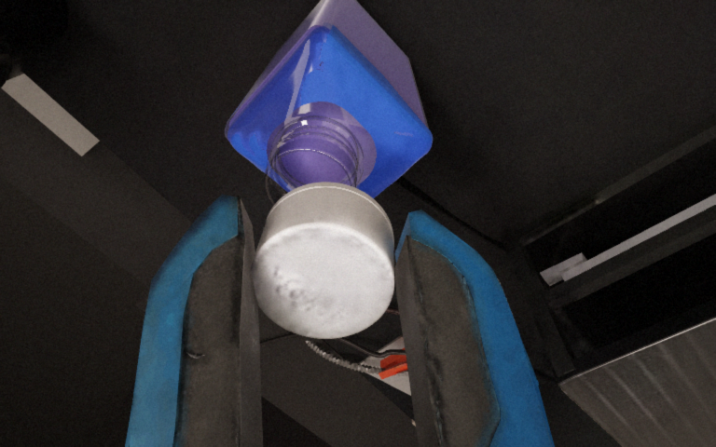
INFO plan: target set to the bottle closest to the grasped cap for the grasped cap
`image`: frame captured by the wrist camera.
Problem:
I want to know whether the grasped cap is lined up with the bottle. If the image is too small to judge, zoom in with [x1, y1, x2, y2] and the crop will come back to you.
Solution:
[210, 120, 460, 370]
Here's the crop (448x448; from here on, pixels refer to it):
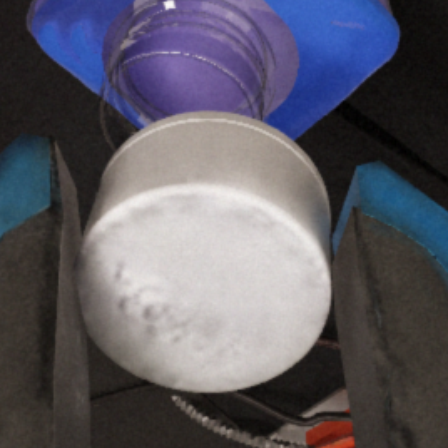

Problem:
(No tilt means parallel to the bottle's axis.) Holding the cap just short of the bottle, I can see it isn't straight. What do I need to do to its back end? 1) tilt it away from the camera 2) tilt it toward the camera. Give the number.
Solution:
1

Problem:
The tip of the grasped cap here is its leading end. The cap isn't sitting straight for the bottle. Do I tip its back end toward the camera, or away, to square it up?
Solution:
Away
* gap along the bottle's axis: 29 mm
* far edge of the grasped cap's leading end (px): (195, 307)
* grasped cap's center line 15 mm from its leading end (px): (205, 267)
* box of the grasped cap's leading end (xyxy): [97, 110, 329, 309]
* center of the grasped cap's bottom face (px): (213, 216)
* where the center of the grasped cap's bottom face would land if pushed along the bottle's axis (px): (224, 131)
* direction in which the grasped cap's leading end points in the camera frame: [0.02, -0.49, 0.87]
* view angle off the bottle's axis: 32°
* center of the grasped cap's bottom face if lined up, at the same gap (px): (159, 209)

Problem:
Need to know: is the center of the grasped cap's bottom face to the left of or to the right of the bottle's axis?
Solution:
right

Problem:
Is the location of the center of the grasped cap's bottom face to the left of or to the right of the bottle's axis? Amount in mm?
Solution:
right, 9 mm
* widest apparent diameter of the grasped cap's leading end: 233 px
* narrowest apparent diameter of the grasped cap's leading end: 197 px
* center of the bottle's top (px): (178, 124)
